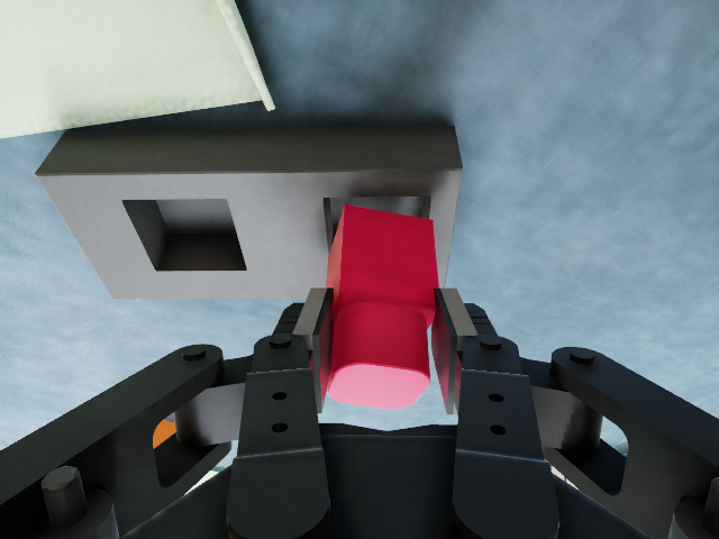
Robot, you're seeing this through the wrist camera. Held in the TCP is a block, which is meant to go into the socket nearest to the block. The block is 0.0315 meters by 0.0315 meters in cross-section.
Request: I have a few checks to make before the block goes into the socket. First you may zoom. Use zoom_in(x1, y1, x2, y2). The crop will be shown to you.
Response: zoom_in(230, 50, 590, 410)
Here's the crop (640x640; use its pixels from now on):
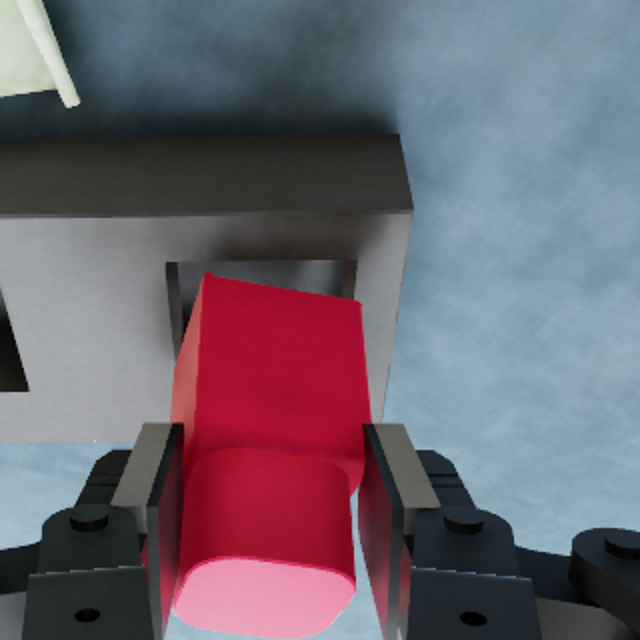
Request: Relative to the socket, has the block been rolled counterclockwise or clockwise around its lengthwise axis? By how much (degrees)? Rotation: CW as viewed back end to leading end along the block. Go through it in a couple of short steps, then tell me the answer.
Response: Across its leading end, its midline runs from [187, 325] to [336, 352]
Matched to the socket, that would run from [186, 338] to [340, 338]
So it's rolled about 15° clockwise
Answer: clockwise, 15°
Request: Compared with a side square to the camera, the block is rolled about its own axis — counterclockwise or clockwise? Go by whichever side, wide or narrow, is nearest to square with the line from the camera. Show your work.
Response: Across its leading end, its midline runs from [187, 325] to [336, 352]
Square to the camera, that would run from [186, 338] to [340, 338]
So it's rolled about 15° clockwise
Answer: clockwise
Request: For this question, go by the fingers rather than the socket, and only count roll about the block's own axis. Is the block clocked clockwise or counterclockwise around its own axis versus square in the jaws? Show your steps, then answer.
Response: Across its leading end, its midline runs from [187, 325] to [336, 352]
Square in the fingers, that would run from [186, 338] to [340, 338]
So it's rolled about 15° clockwise
Answer: clockwise
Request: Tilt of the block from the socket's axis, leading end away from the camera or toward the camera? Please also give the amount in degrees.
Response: toward, 4°
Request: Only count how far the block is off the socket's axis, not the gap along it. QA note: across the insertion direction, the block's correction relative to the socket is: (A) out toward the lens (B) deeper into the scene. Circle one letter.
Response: B
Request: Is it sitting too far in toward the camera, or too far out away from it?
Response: Too far in toward the camera
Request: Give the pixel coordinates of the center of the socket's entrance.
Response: [261, 330]
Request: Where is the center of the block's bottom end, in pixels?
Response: [263, 338]
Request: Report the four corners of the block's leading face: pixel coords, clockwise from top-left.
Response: [204, 270], [363, 301], [313, 397], [172, 373]
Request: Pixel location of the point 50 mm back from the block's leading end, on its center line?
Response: [262, 559]
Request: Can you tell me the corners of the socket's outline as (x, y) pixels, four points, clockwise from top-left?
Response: [164, 261], [357, 259], [345, 390], [177, 391]
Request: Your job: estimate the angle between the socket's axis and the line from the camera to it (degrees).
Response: 44°
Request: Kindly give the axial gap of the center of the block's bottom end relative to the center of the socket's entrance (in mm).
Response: 4.0 mm
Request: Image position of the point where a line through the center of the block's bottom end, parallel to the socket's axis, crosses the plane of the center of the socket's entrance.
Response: [263, 325]
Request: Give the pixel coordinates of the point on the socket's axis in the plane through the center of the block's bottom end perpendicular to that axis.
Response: [261, 344]
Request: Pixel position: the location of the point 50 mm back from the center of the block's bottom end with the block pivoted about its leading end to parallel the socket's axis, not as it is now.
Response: [265, 549]
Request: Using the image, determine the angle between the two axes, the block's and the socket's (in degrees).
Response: 4°
